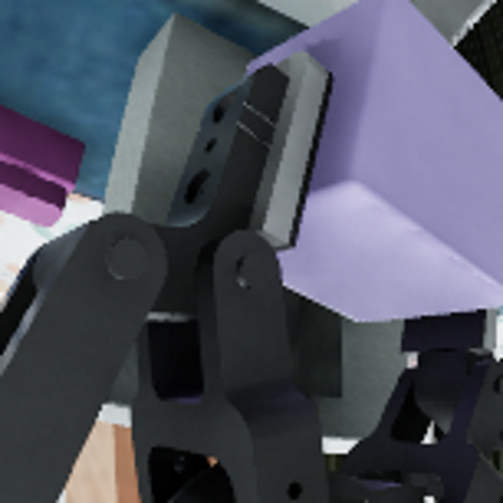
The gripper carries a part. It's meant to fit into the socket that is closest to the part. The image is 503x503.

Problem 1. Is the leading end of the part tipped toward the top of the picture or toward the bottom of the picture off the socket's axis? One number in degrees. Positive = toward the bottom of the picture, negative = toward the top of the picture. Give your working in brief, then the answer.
Leading end at (302, 198)
30 mm back along its center line: (399, 169)
If it were straight, that would be at (390, 142)
The difference has a component of 28.2 px toward the bottom of the picture
At about 4.72 px/mm, that's 28.2 / 4.72 = 6.0 mm
Its rear end leans asin(6.0 / 30) = 12° that way, so its leading end points toward the top of the picture
Answer: -12
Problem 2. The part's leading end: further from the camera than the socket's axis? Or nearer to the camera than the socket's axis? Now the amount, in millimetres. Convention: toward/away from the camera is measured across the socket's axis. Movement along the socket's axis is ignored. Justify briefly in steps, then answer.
Leading end at (302, 198), socket at (268, 305)
Gap along the axis ≈ 37.6 mm
Pushed straight in, it lands at (222, 250)
Its miss has a component of 13.3 px nearer to the camera
Scale that way ≈ 2.67 px/mm
Offset = 13.3 / 2.67 = 5.0 mm
Answer: 5.0 mm nearer
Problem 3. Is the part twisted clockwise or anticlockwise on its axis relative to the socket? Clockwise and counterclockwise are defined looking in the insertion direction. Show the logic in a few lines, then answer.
Across its leading end, its midline runs from (282, 286) to (321, 123)
Matched to the socket, that would run from (290, 289) to (314, 118)
So it's rolled about 6° clockwise
Answer: Clockwise
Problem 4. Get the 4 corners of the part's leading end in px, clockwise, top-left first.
(245, 66), (384, 172), (358, 323), (187, 236)
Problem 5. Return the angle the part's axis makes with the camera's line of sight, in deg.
45
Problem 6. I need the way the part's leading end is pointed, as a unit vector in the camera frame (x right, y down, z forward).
[-0.72, 0.25, 0.65]
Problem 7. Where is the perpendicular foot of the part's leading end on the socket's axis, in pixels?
(355, 264)
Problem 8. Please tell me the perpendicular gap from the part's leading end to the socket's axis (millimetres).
21.0
